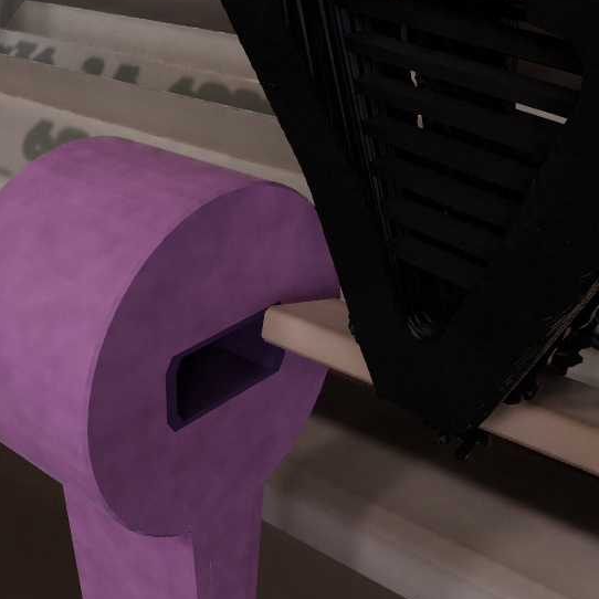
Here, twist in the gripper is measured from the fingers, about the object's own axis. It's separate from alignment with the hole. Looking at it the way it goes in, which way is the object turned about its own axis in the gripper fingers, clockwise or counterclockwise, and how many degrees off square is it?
16° clockwise
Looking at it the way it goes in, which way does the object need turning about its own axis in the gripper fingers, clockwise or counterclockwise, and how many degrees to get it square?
16° counterclockwise
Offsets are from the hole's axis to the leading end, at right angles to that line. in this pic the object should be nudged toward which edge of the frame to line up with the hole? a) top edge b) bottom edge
b
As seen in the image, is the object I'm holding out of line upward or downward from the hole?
upward
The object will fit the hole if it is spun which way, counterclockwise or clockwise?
counterclockwise
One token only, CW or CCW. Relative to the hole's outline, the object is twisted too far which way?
CW
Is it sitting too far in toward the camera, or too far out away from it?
Too far out away from it
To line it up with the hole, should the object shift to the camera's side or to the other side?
the camera's side
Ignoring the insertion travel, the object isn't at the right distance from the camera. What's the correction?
Bring it closer to the camera.
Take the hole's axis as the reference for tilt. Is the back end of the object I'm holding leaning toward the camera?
Yes.
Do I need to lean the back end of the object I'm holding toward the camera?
No.
